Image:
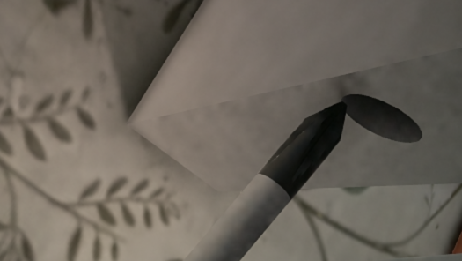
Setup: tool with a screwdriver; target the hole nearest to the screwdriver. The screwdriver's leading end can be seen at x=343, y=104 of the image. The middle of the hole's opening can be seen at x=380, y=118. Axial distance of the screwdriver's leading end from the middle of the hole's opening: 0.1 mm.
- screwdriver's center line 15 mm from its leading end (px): x=271, y=189
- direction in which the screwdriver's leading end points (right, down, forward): [0.66, -0.72, 0.19]
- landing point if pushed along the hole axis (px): x=344, y=103
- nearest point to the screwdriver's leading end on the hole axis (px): x=380, y=119

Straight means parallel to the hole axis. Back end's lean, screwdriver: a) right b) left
b

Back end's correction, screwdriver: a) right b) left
a

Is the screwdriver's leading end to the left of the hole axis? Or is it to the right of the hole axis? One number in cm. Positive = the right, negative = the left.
-0.5

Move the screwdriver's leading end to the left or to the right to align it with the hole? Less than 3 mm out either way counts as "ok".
right

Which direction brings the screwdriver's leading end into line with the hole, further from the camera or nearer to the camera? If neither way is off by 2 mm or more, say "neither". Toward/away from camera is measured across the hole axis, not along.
neither

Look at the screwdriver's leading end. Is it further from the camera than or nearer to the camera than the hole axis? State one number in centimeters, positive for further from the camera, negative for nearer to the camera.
0.1
